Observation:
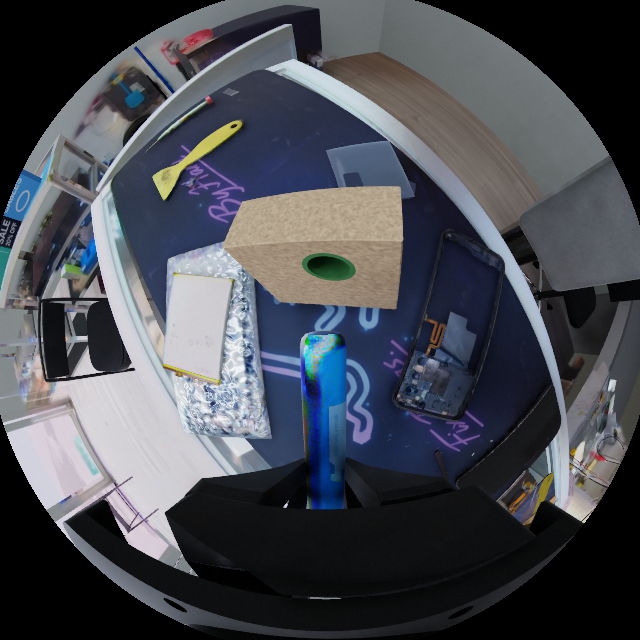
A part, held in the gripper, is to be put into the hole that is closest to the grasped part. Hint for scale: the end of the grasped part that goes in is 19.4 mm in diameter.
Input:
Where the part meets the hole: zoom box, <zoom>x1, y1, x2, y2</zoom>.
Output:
<zoom>150, 240, 490, 580</zoom>
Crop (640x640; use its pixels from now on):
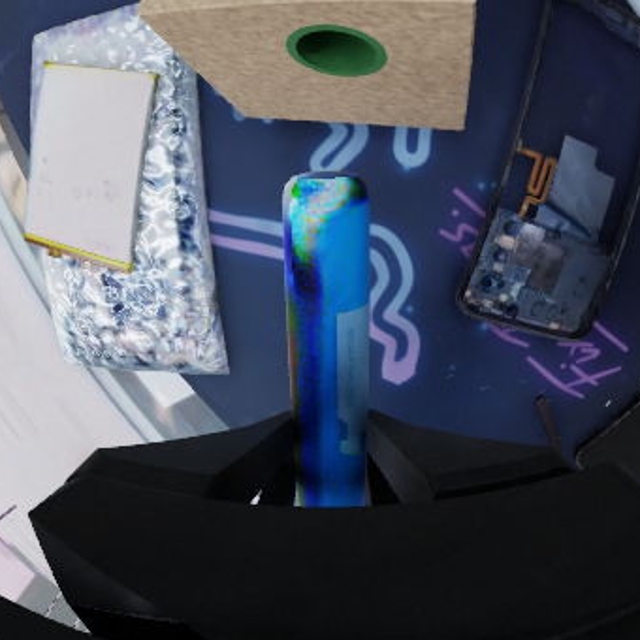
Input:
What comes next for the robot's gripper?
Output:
Tilt the part's rear end 11° left and 17° closer to the camera, pivoting on its leading end. Shift the part 2.1 mm left. Then guide it straight in.
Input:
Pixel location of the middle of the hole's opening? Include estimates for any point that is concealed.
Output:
(336, 53)
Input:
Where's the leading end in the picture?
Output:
(325, 171)
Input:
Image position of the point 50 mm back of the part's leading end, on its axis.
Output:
(328, 374)
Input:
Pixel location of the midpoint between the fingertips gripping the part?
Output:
(330, 429)
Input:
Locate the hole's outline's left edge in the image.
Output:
(295, 46)
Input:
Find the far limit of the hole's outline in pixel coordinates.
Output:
(333, 71)
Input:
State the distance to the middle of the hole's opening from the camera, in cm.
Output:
10.7 cm
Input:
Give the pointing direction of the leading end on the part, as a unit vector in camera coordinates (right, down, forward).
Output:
[-0.02, -1.00, -0.02]
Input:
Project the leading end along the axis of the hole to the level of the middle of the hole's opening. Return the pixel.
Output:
(345, 54)
